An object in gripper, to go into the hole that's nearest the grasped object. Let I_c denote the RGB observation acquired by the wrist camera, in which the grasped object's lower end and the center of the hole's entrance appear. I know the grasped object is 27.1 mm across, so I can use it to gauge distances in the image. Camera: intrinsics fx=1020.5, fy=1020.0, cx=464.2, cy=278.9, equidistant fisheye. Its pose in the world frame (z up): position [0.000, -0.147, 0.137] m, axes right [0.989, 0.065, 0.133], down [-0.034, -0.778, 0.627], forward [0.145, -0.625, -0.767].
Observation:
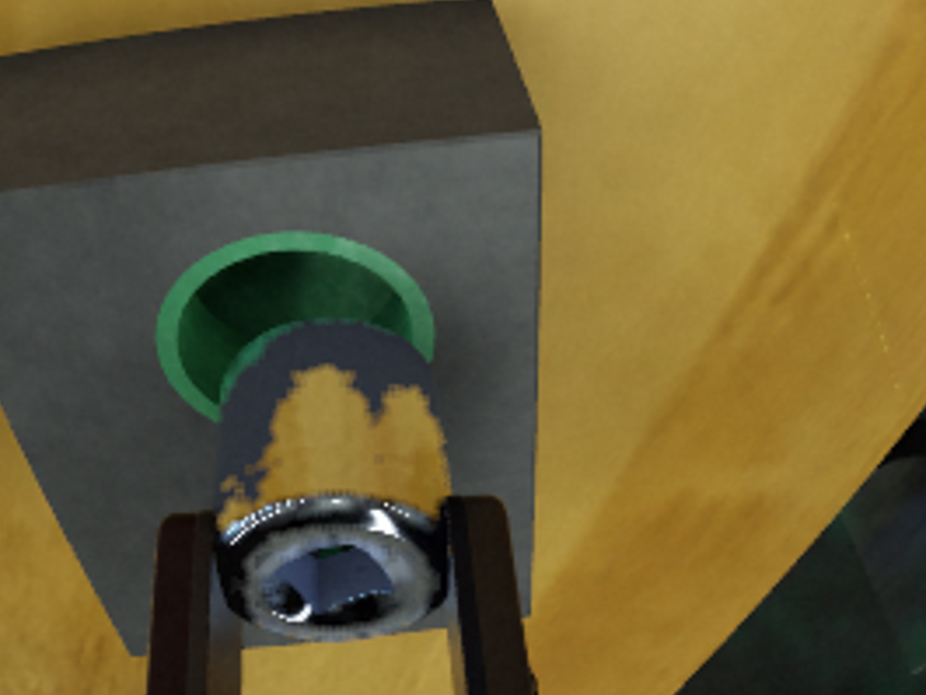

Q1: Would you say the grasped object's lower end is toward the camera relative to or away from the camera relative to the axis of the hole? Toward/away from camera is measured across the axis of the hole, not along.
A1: Away
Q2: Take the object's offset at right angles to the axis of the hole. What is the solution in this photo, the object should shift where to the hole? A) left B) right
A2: A
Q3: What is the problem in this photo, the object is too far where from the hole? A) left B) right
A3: B
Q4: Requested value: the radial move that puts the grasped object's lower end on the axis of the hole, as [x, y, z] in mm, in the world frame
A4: [-4.1, 1.6, 0.0]
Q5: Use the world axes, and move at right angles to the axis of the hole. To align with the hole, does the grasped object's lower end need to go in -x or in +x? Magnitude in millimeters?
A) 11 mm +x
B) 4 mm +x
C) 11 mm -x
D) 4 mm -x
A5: D
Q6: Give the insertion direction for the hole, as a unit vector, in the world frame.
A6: [0.00, 0.00, -1.00]
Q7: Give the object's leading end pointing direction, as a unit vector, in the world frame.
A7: [0.02, 0.00, -1.00]
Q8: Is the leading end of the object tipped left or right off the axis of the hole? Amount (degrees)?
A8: Right, 1°
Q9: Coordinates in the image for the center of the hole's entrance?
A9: [295, 345]
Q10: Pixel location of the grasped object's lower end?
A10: [329, 397]
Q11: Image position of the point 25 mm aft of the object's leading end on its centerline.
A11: [334, 561]
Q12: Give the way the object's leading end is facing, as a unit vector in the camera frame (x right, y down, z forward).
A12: [-0.11, -0.63, 0.77]
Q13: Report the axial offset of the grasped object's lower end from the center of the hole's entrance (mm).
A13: 8 mm
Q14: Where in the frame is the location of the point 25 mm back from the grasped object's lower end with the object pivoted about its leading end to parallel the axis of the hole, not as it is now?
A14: [339, 561]
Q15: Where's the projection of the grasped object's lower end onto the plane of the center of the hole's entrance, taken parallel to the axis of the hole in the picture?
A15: [327, 353]
